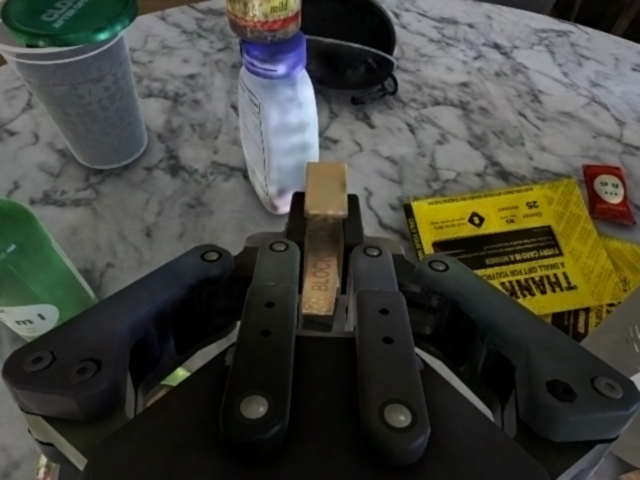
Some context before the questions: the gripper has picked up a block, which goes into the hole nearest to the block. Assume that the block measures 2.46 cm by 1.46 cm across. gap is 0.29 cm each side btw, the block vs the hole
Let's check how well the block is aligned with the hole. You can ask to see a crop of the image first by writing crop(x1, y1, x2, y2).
crop(190, 150, 440, 400)
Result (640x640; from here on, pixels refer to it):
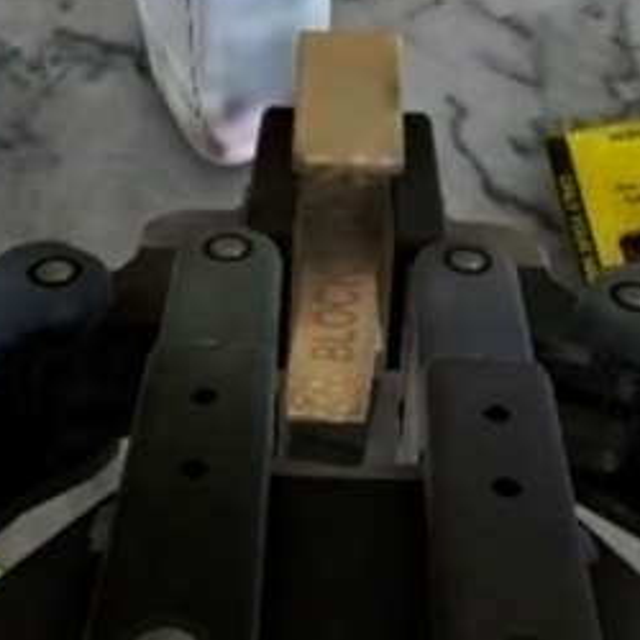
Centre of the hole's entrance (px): (322, 428)
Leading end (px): (327, 364)
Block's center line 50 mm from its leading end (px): (340, 205)
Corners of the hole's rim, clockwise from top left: (294, 358), (383, 379), (351, 504), (257, 481)
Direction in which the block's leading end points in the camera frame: [-0.04, 0.59, 0.81]
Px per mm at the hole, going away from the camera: 4.2
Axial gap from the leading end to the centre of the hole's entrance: 34 mm
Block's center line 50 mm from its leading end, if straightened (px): (341, 205)
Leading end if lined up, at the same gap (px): (329, 350)
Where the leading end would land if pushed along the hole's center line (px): (320, 442)
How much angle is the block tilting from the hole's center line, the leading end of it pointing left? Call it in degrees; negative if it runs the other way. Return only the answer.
0
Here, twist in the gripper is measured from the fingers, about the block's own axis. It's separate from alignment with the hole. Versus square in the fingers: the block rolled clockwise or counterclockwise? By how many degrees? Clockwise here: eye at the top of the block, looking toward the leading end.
Counterclockwise, 1°
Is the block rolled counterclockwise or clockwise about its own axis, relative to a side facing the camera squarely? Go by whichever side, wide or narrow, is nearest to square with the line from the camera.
Counterclockwise
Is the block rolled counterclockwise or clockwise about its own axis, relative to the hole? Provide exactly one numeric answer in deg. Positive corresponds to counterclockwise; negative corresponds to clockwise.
13
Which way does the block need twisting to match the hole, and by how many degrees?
Clockwise, 13°
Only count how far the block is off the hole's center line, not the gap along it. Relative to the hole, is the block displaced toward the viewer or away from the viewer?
Toward the viewer
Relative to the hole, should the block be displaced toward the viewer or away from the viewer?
Away from the viewer
